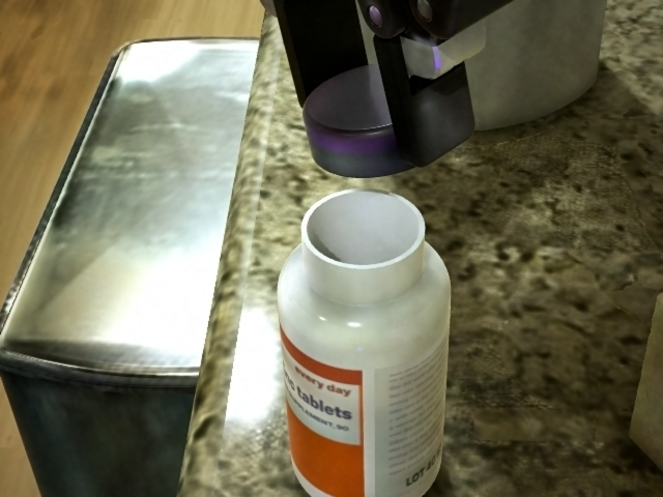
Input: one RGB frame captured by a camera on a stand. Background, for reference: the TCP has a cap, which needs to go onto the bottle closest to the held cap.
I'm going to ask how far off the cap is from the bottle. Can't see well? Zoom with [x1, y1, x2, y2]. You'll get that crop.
[240, 30, 530, 320]
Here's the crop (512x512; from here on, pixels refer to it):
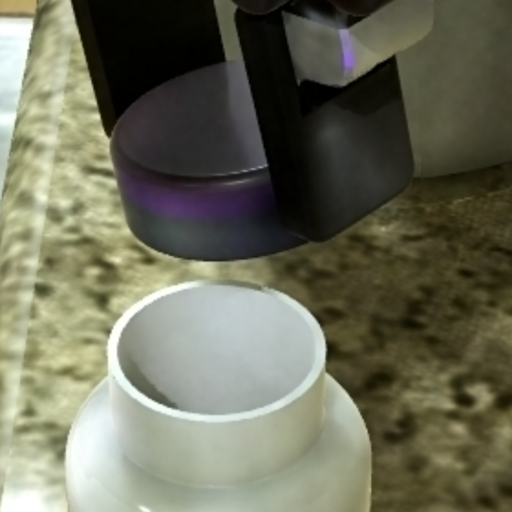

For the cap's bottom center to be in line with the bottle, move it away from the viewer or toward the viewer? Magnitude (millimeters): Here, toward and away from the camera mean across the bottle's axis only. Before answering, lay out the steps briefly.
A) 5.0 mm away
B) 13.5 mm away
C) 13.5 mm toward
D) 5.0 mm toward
Bottom at (251, 192), bottle at (216, 347)
Gap along the axis ≈ 19.7 mm
Pushed straight on, it lands at (251, 292)
Its miss has a component of 54.6 px away from the viewer
Scale that way ≈ 4.05 px/mm
Offset = 54.6 / 4.05 = 13.5 mm
Answer: C

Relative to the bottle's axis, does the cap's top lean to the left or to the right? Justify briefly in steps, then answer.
Bottom at (251, 192)
10 mm back along its center line: (239, 136)
If it were straight, that would be at (251, 138)
The difference has a component of 11.5 px to the left
At about 6.65 px/mm, that's 11.5 / 6.65 = 1.7 mm
Its top leans asin(1.7 / 10) = 10° that way, so its bottom points to the right
Answer: Left

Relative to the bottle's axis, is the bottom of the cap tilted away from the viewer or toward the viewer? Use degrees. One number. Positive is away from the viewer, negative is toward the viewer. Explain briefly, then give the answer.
Bottom at (251, 192)
10 mm back along its center line: (239, 136)
If it were straight, that would be at (251, 138)
The difference has a component of 4.0 px away from the viewer
At about 3.78 px/mm, that's 4.0 / 3.78 = 1.1 mm
Its top leans asin(1.1 / 10) = 6° that way, so its bottom points toward the viewer
Answer: -6
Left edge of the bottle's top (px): (105, 348)
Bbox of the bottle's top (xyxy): [107, 279, 325, 421]
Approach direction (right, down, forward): [0.03, 0.75, 0.66]
